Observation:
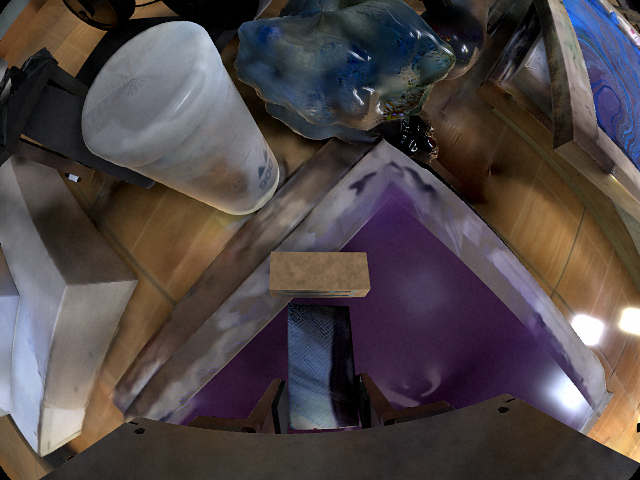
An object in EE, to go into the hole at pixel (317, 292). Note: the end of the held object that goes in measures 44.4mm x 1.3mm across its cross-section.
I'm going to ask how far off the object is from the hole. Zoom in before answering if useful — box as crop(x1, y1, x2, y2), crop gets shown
crop(210, 240, 410, 440)
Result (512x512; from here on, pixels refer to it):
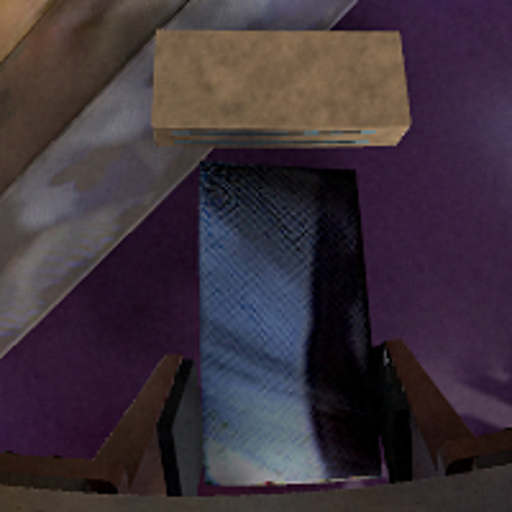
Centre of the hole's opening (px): (275, 133)
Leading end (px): (278, 164)
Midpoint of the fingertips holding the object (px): (287, 401)
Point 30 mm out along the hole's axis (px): (279, 248)
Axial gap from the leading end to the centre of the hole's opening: 3.3 mm
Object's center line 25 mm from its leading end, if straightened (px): (281, 252)
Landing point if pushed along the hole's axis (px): (277, 153)
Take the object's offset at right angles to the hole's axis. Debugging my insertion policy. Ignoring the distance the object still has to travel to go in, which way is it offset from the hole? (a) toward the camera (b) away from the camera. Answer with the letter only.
b
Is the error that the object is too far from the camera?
Yes
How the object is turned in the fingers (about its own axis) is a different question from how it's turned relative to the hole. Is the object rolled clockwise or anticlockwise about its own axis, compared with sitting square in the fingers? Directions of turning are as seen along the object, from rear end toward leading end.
Clockwise
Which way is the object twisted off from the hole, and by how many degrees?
Clockwise, 4.0°
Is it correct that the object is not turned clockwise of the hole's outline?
No
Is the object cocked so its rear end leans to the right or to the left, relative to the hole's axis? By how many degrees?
0.7° right
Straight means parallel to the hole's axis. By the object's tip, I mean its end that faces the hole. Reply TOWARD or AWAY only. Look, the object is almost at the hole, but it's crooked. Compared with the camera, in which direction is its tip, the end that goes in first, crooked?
AWAY
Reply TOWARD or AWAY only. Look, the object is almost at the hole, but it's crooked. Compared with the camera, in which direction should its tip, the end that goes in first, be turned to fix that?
TOWARD
